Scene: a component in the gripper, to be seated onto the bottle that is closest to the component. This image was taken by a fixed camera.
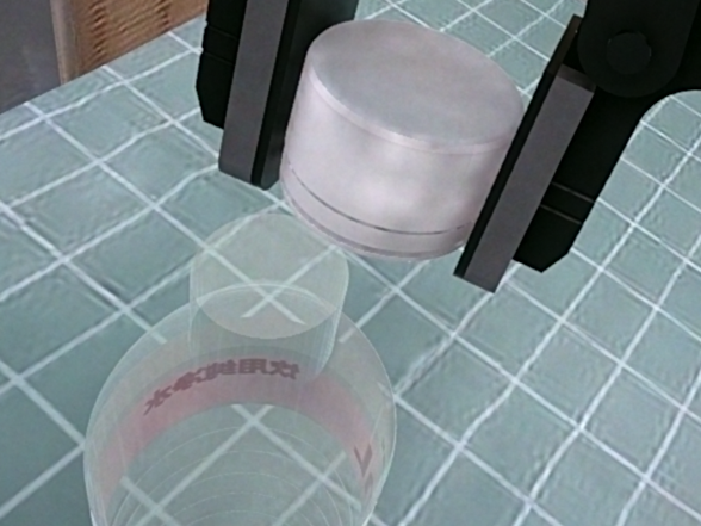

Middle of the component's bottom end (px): (384, 188)
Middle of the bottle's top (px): (272, 272)
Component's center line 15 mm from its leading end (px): (411, 109)
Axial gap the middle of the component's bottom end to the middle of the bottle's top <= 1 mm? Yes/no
No
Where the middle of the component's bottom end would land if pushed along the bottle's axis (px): (355, 296)
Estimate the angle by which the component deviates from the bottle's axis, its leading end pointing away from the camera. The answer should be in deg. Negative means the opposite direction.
-9
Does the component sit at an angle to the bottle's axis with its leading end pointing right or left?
Left
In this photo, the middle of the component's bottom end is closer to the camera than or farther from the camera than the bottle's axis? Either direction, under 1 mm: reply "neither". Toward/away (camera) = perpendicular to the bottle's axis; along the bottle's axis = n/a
Closer
